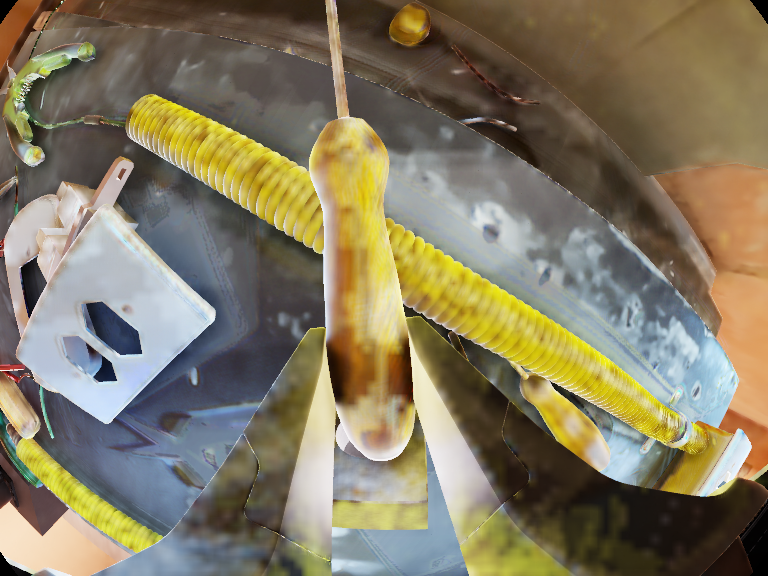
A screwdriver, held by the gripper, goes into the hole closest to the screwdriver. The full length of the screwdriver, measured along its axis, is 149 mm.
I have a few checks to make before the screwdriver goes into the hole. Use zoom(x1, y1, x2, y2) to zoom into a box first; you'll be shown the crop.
zoom(190, 200, 560, 570)
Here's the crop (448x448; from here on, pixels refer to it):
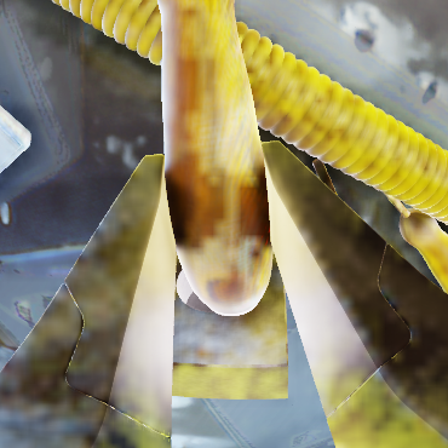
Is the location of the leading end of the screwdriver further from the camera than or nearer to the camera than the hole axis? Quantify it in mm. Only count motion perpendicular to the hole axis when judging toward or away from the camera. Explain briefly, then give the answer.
Leading end at (235, 300), hole at (218, 280)
Gap along the axis ≈ 1.8 mm
Pushed straight in, it lands at (236, 304)
Its miss has a component of 26.6 px nearer to the camera
Scale that way ≈ 3.0 px/mm
Offset = 26.6 / 3.0 = 8.9 mm
So: 8.9 mm nearer
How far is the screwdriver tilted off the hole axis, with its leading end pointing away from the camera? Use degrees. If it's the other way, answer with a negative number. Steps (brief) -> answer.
Leading end at (235, 300)
50 mm back along its center line: (206, 116)
If it were straight, that would be at (207, 127)
The difference has a component of 11.5 px further from the camera
At about 2.71 px/mm, that's 11.5 / 2.71 = 4.2 mm
Its back end leans asin(4.2 / 50) = 5° that way, so its leading end points nearer to the camera
So: -5
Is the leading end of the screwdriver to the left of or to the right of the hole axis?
Right
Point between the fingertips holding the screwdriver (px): (205, 168)
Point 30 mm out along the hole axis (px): (201, 196)
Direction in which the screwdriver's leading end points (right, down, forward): [0.11, 0.92, 0.37]
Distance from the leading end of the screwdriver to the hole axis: 9.4 mm
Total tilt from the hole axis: 5°
